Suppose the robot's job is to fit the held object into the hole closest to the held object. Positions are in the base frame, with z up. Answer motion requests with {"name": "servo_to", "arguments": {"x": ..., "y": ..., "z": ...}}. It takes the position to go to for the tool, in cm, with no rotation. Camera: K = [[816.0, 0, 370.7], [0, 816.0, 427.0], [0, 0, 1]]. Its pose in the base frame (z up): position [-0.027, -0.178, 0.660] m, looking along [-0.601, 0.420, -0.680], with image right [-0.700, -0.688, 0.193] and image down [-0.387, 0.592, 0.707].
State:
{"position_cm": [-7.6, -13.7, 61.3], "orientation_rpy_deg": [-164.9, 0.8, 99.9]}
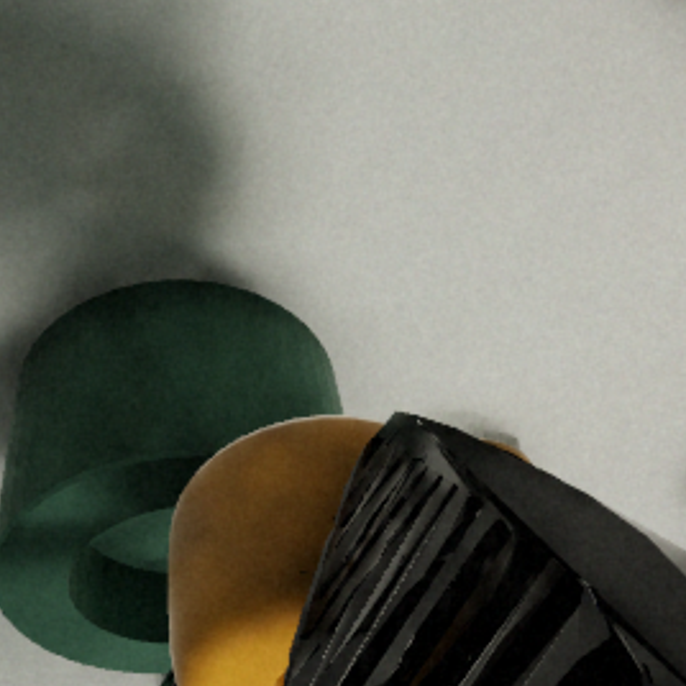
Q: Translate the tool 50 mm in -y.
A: {"name": "servo_to", "arguments": {"x": -7.6, "y": -18.7, "z": 61.3}}

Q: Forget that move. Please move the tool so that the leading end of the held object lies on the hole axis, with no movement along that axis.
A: {"name": "servo_to", "arguments": {"x": -8.1, "y": -11.1, "z": 61.3}}

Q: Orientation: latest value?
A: [-164.9, 0.8, 99.9]
